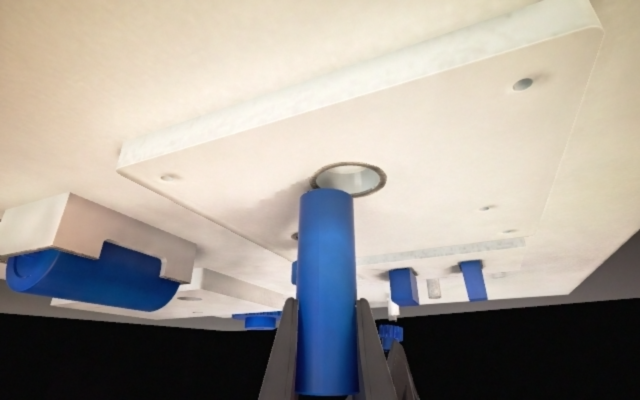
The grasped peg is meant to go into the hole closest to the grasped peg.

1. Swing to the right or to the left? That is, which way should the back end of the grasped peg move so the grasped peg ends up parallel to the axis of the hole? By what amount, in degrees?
0°

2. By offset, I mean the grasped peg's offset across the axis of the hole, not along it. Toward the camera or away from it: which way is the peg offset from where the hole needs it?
Away

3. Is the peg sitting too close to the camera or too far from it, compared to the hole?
Too far

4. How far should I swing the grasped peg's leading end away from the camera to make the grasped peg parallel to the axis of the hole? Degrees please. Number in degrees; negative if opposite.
1

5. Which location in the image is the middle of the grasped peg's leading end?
[326, 199]

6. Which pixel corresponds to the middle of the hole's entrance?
[347, 181]

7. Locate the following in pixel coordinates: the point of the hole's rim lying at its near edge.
[348, 165]

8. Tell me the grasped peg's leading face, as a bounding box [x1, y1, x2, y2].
[299, 187, 353, 209]

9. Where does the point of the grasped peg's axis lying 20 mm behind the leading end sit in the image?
[326, 267]

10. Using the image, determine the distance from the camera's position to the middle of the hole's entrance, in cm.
10.2 cm

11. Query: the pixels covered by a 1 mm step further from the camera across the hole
1.6

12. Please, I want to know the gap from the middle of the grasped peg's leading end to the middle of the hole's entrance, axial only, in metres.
0.005

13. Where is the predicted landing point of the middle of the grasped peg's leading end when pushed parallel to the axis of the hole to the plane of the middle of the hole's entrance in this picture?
[326, 184]

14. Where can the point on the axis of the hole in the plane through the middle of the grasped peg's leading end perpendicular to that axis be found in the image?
[348, 196]

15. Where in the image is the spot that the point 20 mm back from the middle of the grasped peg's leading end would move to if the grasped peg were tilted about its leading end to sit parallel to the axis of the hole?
[326, 267]
